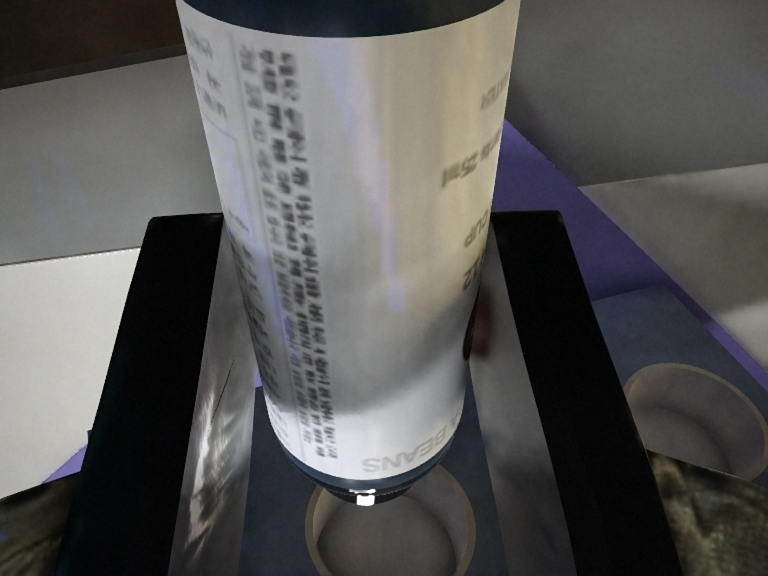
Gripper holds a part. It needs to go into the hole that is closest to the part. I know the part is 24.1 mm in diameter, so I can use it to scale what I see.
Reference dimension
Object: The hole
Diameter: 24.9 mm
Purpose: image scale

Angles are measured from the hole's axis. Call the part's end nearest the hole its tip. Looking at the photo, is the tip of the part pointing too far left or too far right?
It's pointing too far right.
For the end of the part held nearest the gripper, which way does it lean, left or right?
left
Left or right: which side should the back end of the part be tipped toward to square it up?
Right
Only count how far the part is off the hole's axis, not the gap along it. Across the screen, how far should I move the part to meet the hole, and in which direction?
4.6 mm to the right
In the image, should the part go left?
No
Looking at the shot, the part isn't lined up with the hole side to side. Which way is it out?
Left
